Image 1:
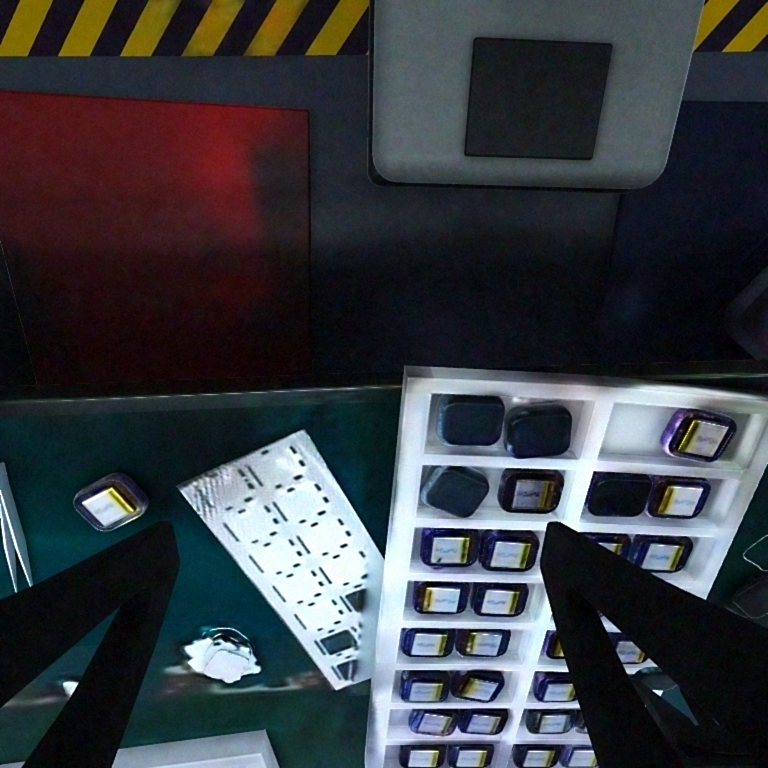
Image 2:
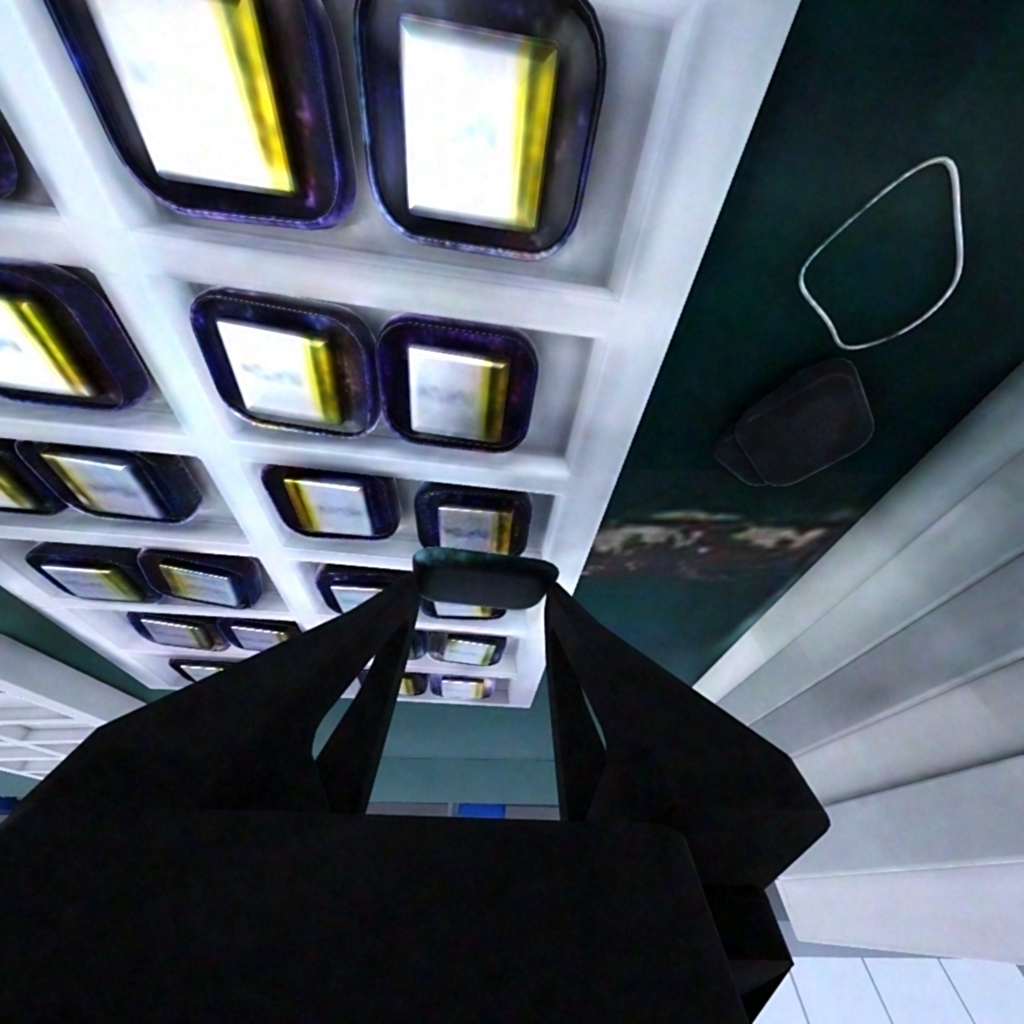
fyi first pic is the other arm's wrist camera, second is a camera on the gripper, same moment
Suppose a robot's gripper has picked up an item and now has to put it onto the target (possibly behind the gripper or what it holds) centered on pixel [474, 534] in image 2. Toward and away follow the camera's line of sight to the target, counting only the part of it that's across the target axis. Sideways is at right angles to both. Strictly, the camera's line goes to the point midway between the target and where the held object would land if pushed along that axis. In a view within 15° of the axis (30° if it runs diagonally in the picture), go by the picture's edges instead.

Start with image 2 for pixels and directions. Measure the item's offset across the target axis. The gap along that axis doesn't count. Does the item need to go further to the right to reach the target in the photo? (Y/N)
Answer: N
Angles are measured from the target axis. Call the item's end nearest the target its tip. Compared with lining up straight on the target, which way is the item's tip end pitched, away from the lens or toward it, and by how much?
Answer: Toward the lens, 14°
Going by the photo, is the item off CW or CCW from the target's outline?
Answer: It's off 8° CW.
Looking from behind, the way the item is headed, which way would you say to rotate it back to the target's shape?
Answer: Counterclockwise.
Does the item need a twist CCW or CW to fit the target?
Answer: It needs an 8° twist CCW.
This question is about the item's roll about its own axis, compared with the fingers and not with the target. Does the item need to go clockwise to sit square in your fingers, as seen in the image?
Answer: No
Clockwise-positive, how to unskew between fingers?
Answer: -8°
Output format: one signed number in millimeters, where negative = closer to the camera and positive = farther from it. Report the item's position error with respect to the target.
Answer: -7.3
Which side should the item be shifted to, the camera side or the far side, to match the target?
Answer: The far side, 7.3 mm.
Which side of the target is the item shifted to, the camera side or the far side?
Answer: The camera side, 7.3 mm.
